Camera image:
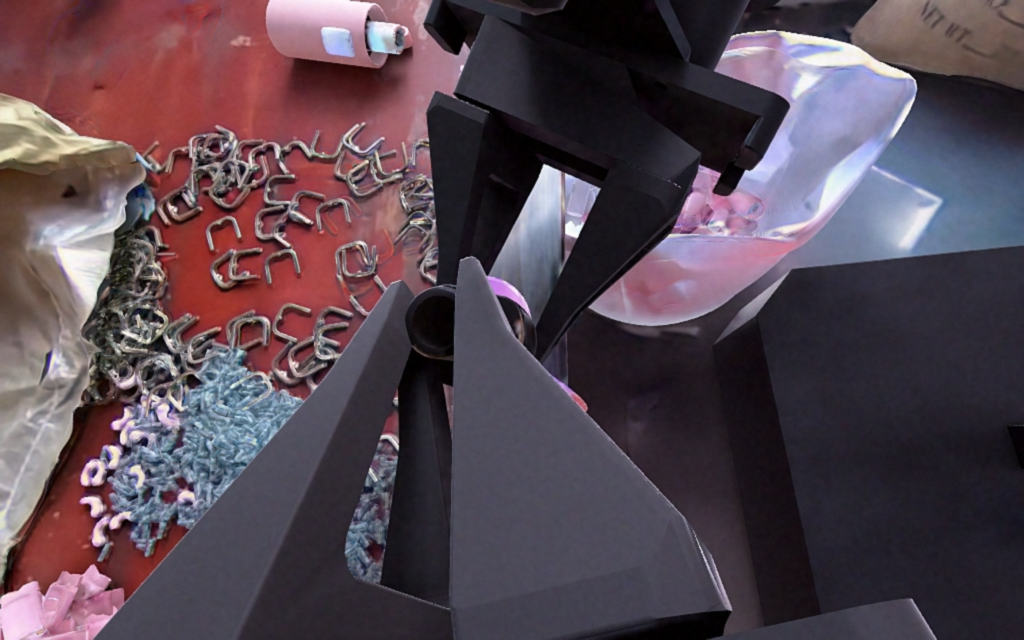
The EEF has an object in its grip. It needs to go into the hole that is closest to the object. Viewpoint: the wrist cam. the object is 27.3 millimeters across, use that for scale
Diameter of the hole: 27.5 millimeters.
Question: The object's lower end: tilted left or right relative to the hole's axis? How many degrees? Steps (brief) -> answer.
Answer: Lower end at (492, 341)
50 mm back along its center line: (441, 323)
If it were straight, that would be at (457, 288)
The difference has a component of 14.9 px left
At about 4.82 px/mm, that's 14.9 / 4.82 = 3.1 mm
Its tail end leans asin(3.1 / 50) = 4° that way, so its lower end points right
Final answer: Right, 4 deg
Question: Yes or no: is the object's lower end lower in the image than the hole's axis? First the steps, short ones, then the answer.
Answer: Lower end at (492, 341), hole at (481, 322)
Gap along the axis ≈ 4.0 mm
Pushed straight in, it lands at (494, 344)
Its miss has a component of 22.0 px toward the bottom of the picture
Scale that way ≈ 3.1 px/mm
Offset = 22.0 / 3.1 = 7.1 mm
Final answer: Yes
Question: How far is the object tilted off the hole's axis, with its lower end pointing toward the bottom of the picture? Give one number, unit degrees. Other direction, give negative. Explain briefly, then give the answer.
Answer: Lower end at (492, 341)
50 mm back along its center line: (441, 323)
If it were straight, that would be at (457, 288)
The difference has a component of 33.1 px toward the bottom of the picture
At about 4.71 px/mm, that's 33.1 / 4.71 = 7.0 mm
Its tail end leans asin(7.0 / 50) = 8° that way, so its lower end points toward the top of the picture
Final answer: -8
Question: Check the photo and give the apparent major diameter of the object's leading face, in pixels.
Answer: 90 px
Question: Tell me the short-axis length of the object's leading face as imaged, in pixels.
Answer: 87 px
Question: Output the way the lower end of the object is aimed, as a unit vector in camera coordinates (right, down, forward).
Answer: [0.17, 0.12, 0.98]
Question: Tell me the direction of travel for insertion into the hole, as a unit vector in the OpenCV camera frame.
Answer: [0.11, 0.26, 0.96]
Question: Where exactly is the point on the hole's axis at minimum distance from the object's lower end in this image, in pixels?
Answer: (479, 319)
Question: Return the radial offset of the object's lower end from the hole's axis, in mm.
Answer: 8.2 mm
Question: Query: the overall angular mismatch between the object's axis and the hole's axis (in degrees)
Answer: 9 deg
